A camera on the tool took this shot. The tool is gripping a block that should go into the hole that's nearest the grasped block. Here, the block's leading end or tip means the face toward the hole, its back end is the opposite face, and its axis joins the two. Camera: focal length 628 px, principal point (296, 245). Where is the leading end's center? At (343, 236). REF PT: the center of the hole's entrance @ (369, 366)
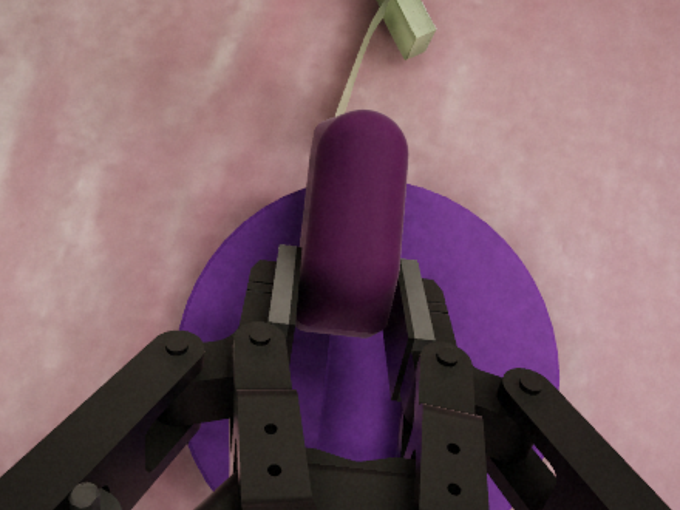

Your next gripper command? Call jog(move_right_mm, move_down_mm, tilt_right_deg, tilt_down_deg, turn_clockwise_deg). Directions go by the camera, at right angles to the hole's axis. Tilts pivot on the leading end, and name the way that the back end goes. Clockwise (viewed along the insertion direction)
jog(9.7, 41.7, 0, 4, 1)
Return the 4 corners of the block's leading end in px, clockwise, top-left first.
(311, 139), (392, 149), (377, 340), (290, 330)
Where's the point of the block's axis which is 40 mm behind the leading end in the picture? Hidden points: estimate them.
(361, 199)
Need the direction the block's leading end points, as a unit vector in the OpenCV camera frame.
[-0.05, 0.23, 0.97]
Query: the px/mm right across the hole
3.0
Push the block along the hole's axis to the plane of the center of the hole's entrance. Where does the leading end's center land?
(339, 242)
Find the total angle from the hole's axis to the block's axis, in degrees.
4°
